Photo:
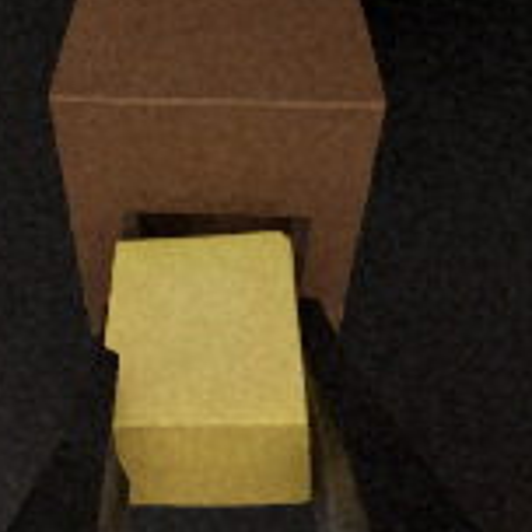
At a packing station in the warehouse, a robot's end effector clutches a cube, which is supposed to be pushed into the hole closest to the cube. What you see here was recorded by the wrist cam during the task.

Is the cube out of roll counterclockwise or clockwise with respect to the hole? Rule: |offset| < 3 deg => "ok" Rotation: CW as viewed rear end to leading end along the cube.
Counterclockwise
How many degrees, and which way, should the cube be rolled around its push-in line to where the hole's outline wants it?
7° clockwise.
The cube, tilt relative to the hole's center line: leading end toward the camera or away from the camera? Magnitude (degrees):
Toward, 1 deg
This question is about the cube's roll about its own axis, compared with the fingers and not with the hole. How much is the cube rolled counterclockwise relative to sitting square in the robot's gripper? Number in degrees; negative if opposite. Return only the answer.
8
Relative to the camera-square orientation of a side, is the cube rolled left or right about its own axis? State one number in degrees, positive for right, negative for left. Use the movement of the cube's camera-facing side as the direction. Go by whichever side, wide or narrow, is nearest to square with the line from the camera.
-6
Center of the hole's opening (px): (213, 269)
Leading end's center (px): (210, 283)
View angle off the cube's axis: 57 deg
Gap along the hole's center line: 4.5 mm
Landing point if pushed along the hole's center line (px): (211, 265)
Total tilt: 2 deg
